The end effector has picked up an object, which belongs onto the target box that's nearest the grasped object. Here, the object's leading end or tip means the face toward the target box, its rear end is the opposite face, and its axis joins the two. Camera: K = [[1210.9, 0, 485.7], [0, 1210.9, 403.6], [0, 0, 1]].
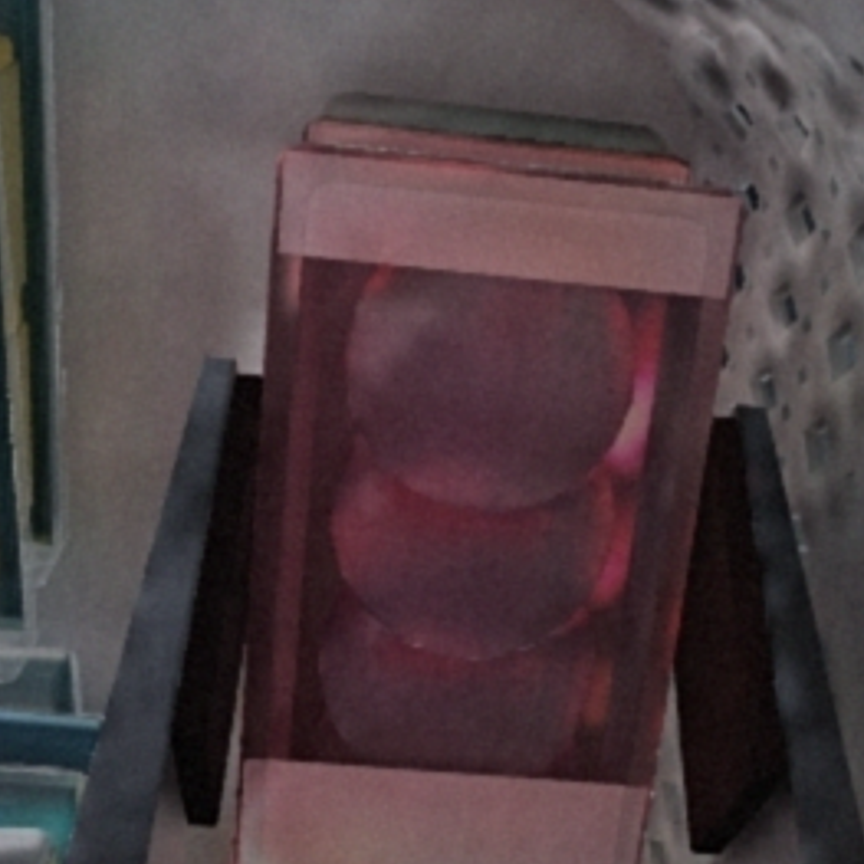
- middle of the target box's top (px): (462,460)
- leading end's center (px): (465,510)
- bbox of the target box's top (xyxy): [269, 113, 700, 729]
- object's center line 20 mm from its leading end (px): (470,569)
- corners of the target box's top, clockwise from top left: (299,113), (700,158), (588,729), (269,704)
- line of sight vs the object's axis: 20°
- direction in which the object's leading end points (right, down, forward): [-0.04, -0.25, 0.97]
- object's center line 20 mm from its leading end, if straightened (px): (466,599)
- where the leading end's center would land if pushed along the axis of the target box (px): (464,459)
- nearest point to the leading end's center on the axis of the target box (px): (462,511)

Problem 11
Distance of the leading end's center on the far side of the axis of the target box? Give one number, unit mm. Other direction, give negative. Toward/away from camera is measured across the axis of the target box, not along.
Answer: -0.2

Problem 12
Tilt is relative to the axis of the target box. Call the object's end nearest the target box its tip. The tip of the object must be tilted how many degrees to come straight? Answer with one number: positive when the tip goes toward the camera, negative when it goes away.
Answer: +11°

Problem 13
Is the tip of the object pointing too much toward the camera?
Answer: No

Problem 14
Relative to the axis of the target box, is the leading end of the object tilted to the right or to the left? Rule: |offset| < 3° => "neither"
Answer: neither
